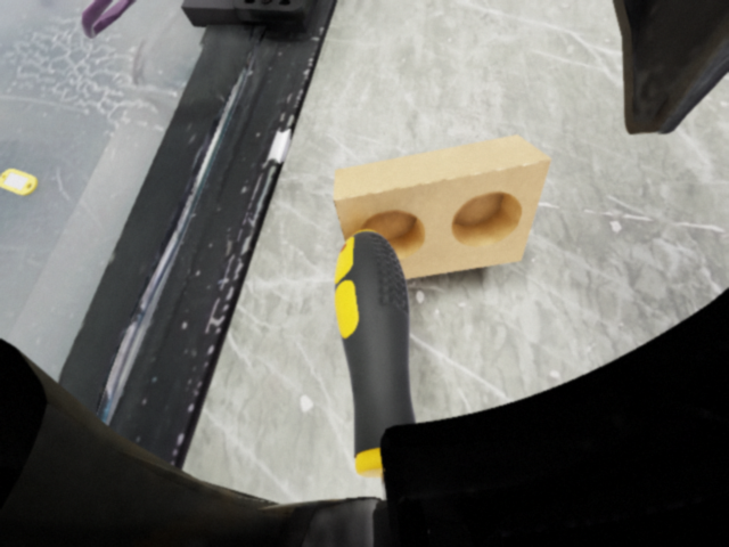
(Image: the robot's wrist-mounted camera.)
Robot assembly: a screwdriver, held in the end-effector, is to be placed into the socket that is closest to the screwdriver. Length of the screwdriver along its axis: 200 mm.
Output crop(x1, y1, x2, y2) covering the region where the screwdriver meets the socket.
crop(220, 150, 490, 420)
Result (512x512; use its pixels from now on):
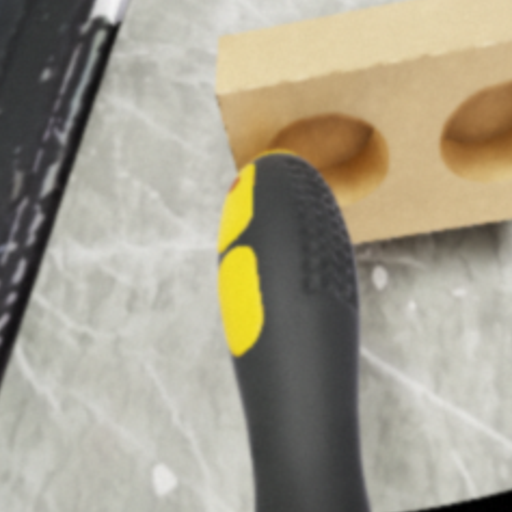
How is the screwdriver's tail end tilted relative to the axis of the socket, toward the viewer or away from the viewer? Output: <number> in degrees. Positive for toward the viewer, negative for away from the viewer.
-1.8
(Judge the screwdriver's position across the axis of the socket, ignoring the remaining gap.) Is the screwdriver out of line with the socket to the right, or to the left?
left
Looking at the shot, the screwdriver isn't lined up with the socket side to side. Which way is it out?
Left
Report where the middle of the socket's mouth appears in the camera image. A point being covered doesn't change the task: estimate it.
[326, 165]
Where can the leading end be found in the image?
[276, 172]
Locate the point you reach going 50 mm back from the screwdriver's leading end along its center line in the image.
[292, 319]
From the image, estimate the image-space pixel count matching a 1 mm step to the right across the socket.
3.5
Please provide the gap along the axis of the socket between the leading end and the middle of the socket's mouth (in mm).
3.0 mm
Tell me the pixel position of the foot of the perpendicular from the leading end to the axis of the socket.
[327, 171]
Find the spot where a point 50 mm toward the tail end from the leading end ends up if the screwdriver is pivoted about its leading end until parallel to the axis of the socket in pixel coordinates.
[289, 314]
